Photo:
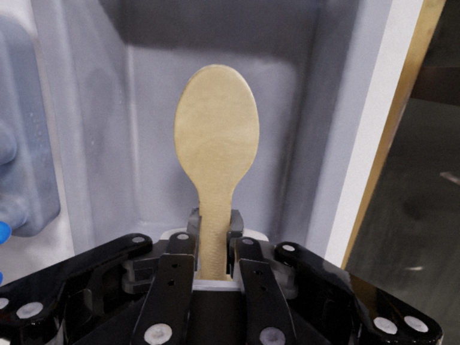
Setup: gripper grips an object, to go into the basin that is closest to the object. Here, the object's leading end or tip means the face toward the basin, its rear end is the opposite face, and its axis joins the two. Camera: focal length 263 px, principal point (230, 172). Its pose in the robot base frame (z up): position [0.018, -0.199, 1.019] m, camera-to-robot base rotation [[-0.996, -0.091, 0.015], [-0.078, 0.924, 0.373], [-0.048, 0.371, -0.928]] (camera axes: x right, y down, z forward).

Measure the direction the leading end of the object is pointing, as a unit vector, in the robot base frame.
[0.07, -0.18, -0.98]
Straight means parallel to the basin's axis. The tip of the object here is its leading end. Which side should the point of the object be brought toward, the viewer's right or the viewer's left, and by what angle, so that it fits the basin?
The viewer's right, 6°
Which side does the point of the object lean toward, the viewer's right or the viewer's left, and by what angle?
The viewer's left, 6°
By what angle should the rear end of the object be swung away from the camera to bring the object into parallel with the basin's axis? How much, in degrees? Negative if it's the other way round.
-9
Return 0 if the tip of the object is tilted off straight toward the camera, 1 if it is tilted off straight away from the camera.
0
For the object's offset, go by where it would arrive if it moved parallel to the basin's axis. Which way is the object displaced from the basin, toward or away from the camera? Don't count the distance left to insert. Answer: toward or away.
away
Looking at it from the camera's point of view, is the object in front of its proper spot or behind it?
behind
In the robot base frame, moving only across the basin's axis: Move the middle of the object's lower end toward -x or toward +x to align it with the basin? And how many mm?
15 mm +x
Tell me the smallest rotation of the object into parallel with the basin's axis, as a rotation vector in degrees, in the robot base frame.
[10, 4, 0]
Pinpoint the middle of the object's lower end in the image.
(218, 207)
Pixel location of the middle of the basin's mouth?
(200, 153)
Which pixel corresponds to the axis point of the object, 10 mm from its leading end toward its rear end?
(217, 218)
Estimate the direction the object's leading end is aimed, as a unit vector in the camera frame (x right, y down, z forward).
[-0.01, -0.54, 0.84]
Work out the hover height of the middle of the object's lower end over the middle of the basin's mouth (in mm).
20
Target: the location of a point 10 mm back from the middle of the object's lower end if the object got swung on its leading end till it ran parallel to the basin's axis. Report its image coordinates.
(216, 215)
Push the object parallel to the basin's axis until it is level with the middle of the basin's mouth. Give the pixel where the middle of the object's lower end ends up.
(220, 192)
